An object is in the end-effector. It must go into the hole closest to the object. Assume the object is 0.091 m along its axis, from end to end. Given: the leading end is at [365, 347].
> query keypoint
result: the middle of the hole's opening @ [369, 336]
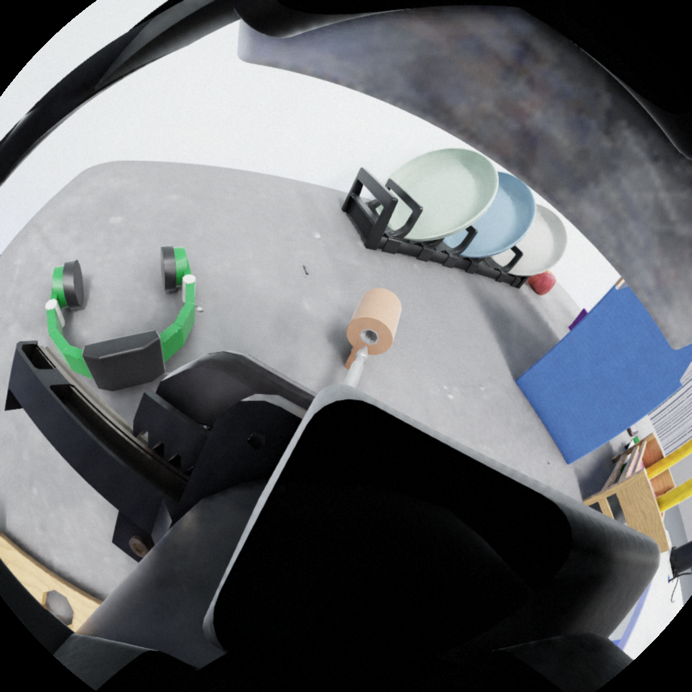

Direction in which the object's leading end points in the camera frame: [0.30, -0.62, 0.72]
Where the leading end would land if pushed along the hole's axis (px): [368, 339]
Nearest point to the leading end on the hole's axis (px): [366, 344]
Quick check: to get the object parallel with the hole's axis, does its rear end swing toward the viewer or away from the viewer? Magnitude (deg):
0.2° toward
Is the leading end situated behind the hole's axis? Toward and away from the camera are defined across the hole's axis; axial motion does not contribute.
Yes
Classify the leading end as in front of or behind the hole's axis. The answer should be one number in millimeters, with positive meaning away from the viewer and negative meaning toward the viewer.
+2
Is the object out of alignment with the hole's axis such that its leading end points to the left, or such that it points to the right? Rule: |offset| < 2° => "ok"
ok
